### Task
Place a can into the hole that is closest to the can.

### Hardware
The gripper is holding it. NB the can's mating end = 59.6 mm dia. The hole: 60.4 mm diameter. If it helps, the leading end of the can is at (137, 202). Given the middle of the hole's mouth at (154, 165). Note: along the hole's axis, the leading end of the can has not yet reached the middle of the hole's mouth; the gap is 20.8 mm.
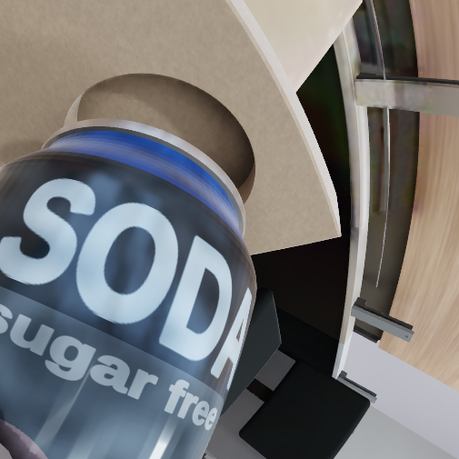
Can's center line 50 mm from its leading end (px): (48, 394)
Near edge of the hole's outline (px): (186, 82)
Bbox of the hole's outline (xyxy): [62, 73, 254, 232]
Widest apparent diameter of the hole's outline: 199 px
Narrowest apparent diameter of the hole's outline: 149 px
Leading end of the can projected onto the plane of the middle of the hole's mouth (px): (158, 152)
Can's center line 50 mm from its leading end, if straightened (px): (51, 394)

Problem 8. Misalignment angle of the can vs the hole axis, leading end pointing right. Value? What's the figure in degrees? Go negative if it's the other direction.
1

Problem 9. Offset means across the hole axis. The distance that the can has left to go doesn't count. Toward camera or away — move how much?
5 mm away from the camera.

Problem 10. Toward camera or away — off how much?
5 mm toward the camera.

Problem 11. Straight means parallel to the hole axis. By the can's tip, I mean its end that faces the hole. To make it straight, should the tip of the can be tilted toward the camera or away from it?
The tip should be tilted 8° away from the camera.

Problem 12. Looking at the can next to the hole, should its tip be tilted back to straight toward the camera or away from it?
Its tip should be tilted back away from the camera.
